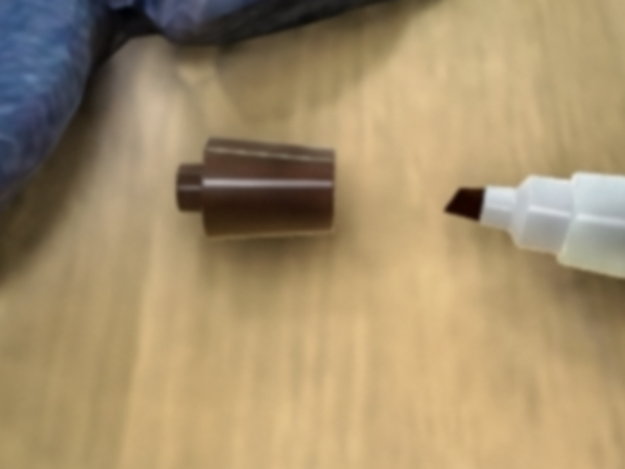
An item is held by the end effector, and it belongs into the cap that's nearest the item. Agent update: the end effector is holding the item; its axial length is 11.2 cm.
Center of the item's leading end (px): (445, 201)
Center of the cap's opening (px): (334, 190)
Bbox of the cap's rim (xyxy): [333, 152, 335, 228]
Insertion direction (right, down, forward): [-1.00, -0.03, 0.09]
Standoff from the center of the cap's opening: 19.5 mm
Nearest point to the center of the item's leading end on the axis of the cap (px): (442, 192)
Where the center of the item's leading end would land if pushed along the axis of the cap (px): (333, 199)
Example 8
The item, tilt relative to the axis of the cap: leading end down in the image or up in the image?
Up
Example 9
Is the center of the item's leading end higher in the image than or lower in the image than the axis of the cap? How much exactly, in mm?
Lower, 1.6 mm
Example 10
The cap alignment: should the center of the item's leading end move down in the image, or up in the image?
Up
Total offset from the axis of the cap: 5.2 mm
